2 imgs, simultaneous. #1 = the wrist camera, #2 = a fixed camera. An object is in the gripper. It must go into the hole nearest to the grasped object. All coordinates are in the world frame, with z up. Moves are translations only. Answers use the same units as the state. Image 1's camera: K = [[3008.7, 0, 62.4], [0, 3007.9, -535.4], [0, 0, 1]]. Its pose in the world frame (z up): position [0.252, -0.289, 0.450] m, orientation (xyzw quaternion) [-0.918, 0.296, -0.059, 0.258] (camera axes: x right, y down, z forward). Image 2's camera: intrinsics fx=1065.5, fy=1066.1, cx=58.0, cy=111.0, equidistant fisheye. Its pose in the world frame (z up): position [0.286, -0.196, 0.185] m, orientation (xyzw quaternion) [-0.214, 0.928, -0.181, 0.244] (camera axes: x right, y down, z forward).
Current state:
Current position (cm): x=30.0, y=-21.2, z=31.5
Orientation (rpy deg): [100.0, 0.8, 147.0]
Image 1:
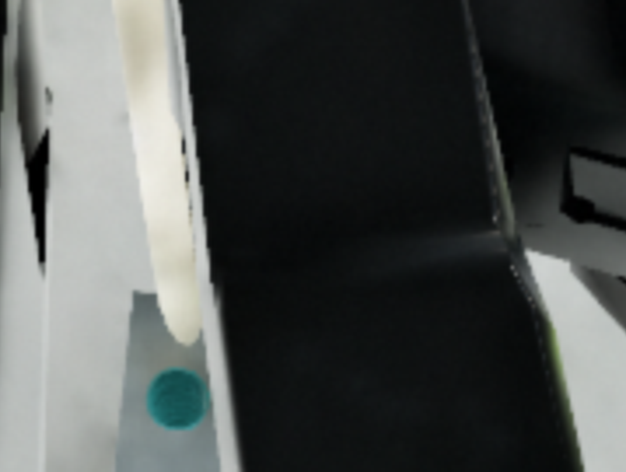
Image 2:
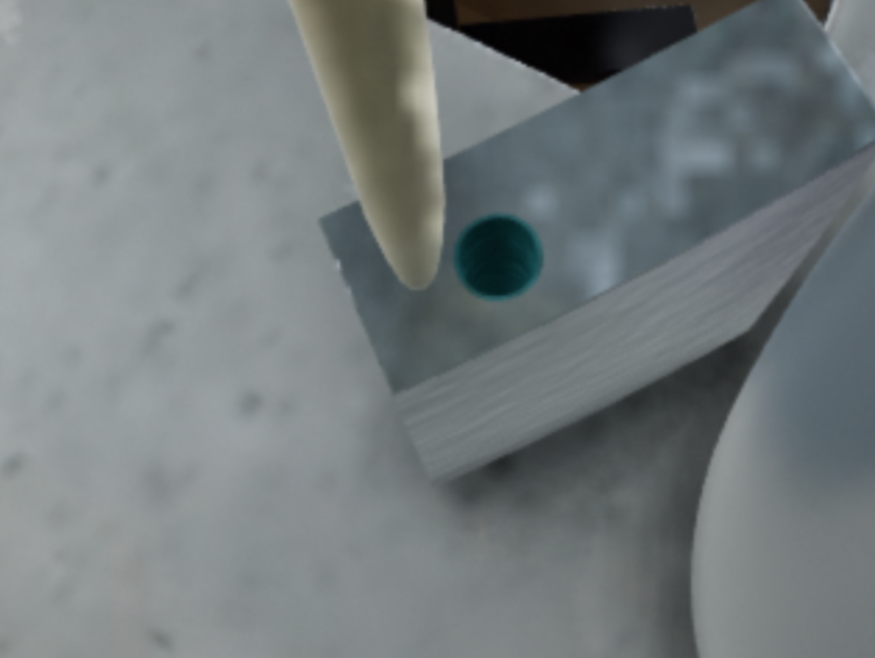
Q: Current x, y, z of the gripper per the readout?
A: x=30.0, y=-21.2, z=31.5
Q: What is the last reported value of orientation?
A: [100.0, 0.8, 147.0]
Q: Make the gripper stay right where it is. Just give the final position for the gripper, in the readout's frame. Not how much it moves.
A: x=30.0, y=-21.2, z=31.5
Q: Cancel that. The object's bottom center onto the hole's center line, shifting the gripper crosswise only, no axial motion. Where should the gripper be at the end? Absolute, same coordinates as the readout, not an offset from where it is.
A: x=29.5, y=-21.7, z=31.5
